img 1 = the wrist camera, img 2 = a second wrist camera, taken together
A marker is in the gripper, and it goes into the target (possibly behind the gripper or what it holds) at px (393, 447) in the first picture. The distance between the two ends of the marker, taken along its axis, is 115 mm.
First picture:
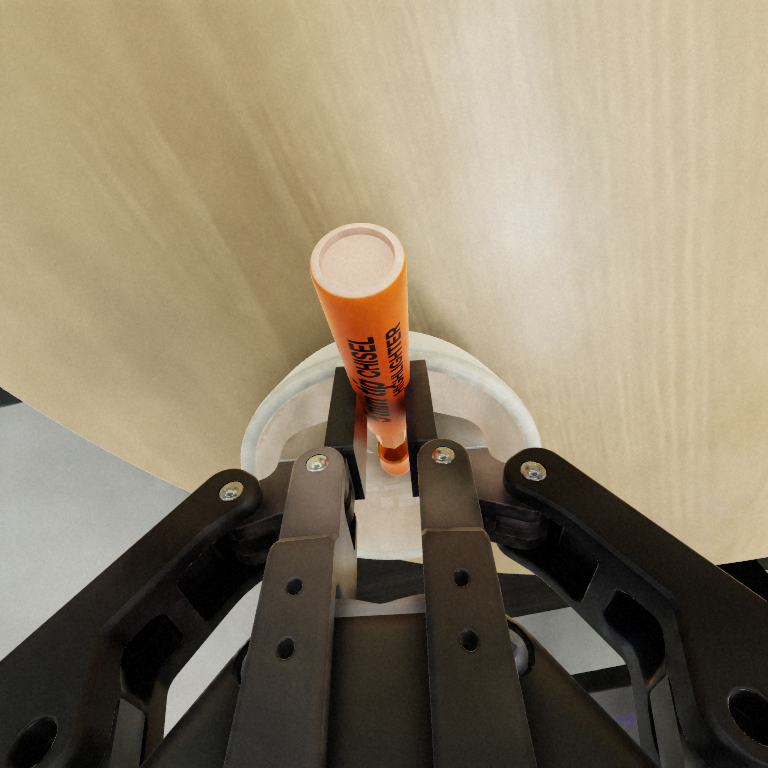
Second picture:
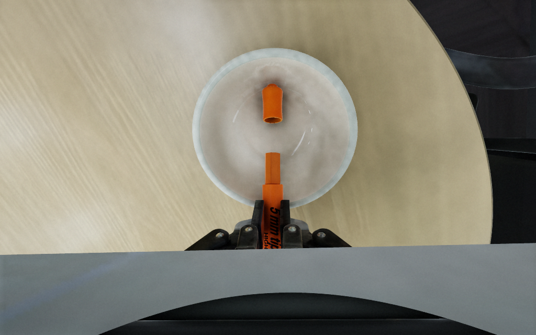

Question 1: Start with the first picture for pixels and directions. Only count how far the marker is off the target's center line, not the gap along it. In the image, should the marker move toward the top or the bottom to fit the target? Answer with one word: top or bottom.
top
